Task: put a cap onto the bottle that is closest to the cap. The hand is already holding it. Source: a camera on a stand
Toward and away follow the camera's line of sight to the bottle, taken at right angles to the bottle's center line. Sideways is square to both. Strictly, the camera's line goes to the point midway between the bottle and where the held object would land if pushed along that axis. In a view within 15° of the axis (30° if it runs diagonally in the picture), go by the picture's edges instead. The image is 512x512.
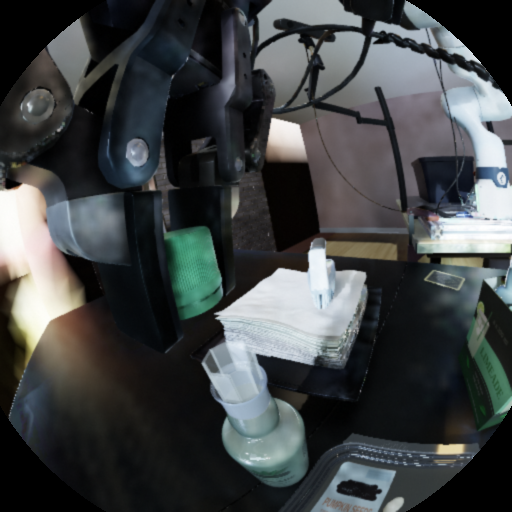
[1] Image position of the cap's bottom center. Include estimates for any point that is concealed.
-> (184, 300)

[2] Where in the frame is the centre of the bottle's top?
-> (227, 357)

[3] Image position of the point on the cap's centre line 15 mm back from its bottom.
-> (172, 254)

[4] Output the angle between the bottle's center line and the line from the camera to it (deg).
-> 49

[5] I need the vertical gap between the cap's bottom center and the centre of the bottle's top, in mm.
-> 27.3

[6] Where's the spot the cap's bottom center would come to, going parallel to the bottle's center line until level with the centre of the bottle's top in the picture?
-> (211, 362)

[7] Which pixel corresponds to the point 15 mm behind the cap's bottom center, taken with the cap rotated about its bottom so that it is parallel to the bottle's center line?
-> (169, 255)

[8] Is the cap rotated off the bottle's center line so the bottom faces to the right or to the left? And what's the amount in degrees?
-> 3° left
